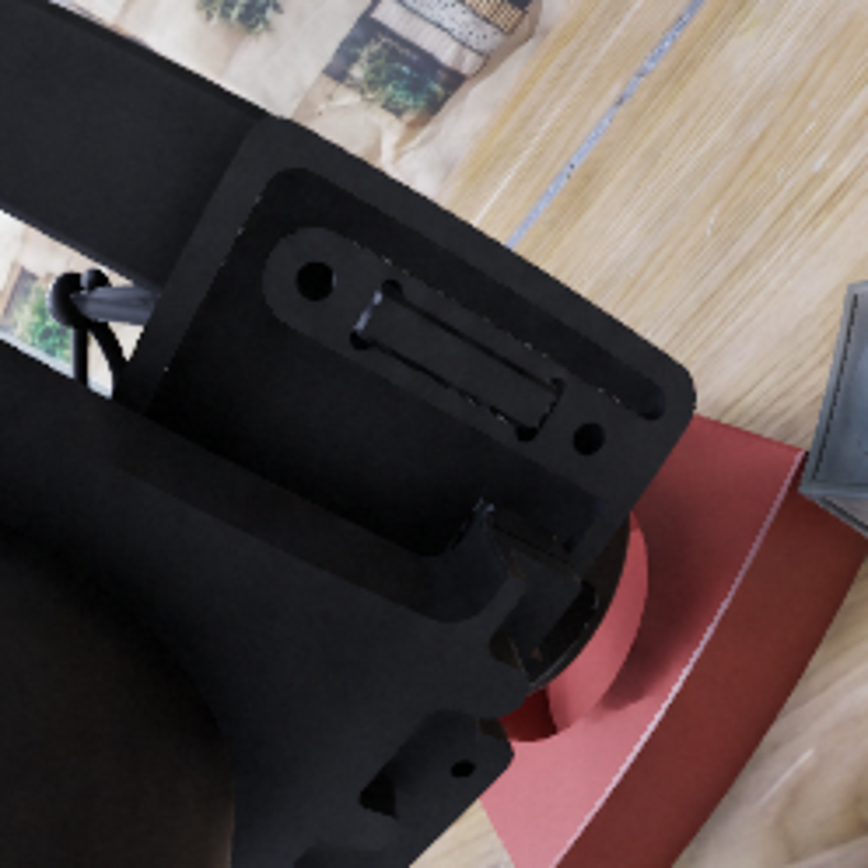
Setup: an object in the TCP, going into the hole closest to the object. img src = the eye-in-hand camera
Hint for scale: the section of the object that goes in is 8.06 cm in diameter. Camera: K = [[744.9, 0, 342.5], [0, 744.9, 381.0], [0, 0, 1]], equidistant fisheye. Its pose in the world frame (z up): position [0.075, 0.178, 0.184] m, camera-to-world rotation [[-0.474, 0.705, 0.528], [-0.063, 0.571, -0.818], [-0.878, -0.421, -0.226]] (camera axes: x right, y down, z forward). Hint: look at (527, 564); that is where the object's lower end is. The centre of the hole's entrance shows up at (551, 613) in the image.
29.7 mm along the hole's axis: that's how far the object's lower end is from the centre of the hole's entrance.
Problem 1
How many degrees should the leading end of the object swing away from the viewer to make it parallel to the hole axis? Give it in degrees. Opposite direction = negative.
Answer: -4.4

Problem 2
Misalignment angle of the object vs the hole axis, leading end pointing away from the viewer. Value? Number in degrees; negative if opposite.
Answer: 4.4

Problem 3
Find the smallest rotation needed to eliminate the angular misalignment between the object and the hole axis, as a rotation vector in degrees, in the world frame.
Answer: [3, 3, 0]

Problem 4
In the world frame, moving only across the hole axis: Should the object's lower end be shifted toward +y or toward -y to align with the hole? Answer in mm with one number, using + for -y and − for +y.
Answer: 9.7

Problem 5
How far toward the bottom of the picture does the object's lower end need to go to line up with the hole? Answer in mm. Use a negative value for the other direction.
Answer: 10.6

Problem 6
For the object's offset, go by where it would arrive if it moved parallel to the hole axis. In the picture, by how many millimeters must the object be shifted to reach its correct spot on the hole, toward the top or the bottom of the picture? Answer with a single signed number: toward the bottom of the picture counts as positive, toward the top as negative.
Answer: +10.6 mm

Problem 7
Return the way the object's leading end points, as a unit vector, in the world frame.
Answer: [0.06, -0.05, -1.00]

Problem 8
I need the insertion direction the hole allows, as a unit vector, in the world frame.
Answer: [0.00, 0.00, -1.00]

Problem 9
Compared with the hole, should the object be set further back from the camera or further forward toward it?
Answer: Further back

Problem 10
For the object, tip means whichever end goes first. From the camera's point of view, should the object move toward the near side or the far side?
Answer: Toward the far side.
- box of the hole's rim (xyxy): [474, 490, 646, 742]
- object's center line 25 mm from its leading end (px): (455, 533)
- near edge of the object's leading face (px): (619, 596)
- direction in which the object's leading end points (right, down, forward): [0.85, 0.43, 0.30]
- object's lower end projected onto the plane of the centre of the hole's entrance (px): (605, 596)
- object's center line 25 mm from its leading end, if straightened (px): (452, 533)
